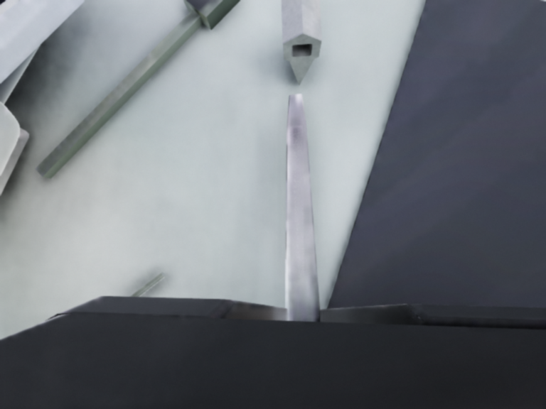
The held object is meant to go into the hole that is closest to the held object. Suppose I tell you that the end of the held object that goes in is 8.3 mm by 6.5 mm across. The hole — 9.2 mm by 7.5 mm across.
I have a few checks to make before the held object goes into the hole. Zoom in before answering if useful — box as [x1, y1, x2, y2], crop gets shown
[200, 10, 370, 180]
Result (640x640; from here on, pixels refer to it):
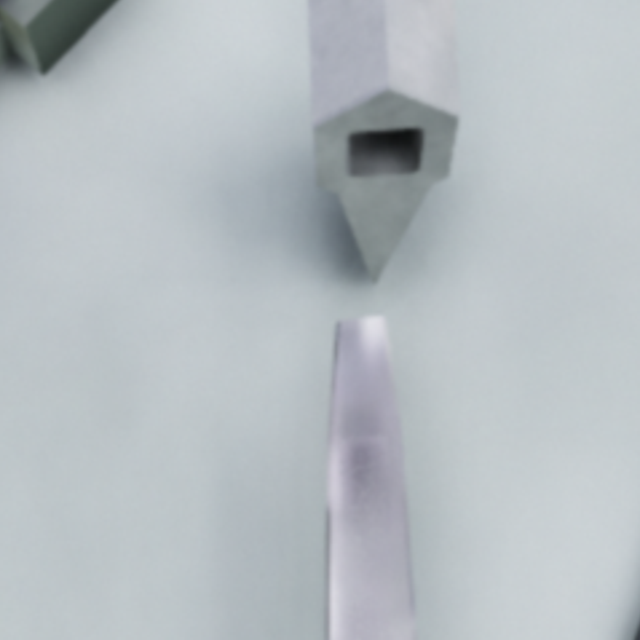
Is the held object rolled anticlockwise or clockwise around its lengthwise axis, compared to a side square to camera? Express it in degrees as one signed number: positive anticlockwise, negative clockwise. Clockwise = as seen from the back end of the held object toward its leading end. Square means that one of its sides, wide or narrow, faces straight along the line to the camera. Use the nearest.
1
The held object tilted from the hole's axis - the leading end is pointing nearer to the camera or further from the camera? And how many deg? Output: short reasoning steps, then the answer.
If it were straight, the held object would be seen about 60° from end-on
It's seen about 55° from end-on
Its back end leans 60 - 55 = 5° nearer to the camera, so its leading end points further from the camera
Answer: 5° further
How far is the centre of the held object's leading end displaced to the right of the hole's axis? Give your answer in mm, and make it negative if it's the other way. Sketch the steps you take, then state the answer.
Leading end at [361, 330], hole at [384, 153]
Gap along the axis ≈ 22.8 mm
Pushed straight in, it lands at [354, 156]
Its miss has a component of 29.7 px to the left
Scale that way ≈ 8.21 px/mm
Offset = 29.7 / 8.21 = 3.6 mm
Answer: -3.6
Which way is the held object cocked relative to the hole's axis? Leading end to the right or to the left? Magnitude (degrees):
0°
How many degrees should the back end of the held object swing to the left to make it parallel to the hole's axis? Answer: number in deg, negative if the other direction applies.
0
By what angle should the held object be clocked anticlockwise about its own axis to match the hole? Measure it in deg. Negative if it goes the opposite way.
-4
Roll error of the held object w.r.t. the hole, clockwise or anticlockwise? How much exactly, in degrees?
4° anticlockwise
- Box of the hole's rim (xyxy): [346, 127, 424, 177]
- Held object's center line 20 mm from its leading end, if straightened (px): [367, 489]
